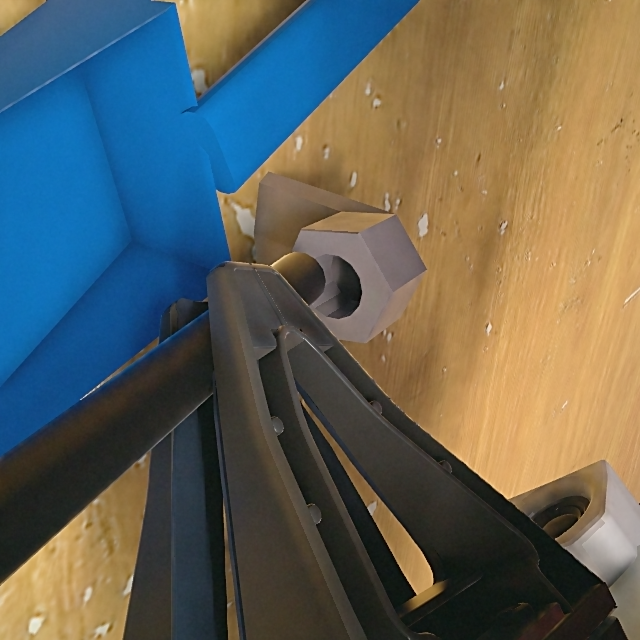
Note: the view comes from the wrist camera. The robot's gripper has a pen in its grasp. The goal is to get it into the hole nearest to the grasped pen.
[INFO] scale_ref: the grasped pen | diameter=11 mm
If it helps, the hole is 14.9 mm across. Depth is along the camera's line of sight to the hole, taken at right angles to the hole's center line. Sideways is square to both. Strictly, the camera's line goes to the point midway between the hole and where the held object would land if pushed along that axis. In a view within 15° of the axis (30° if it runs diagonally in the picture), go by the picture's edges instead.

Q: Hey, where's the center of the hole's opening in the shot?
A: [332, 286]
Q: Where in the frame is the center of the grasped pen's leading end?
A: [302, 276]
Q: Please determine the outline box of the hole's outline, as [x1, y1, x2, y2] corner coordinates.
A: [304, 254, 361, 318]
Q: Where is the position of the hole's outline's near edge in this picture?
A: [357, 273]
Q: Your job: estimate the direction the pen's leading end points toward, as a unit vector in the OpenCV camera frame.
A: [0.38, -0.37, 0.85]
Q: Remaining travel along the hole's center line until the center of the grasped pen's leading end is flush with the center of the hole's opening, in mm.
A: 12.3 mm
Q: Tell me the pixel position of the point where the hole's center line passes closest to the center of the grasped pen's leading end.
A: [302, 304]
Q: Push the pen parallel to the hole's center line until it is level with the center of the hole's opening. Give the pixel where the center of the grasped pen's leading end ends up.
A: [333, 260]
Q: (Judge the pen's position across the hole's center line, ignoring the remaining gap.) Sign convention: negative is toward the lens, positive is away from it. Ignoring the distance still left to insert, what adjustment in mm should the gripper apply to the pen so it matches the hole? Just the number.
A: 3.6
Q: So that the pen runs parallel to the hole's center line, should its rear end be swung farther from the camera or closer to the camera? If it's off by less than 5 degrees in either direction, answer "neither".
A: farther
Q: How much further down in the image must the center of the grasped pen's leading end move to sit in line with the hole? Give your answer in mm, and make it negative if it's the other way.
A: 5.0
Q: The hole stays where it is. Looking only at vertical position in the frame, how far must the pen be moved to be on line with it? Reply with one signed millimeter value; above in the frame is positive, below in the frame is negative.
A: -5.0 mm
